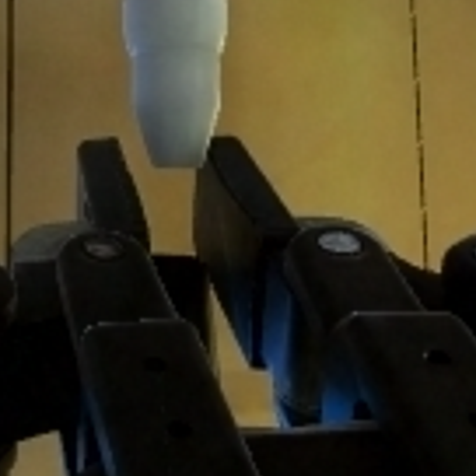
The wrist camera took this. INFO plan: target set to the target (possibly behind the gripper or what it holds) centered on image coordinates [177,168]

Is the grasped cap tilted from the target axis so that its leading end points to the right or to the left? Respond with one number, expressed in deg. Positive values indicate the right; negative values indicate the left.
0
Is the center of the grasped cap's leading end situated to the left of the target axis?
Yes
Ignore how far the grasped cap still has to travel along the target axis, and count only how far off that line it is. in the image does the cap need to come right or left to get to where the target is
right
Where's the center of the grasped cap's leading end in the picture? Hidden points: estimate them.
[161, 259]
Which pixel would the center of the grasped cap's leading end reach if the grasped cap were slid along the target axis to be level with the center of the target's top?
[160, 169]
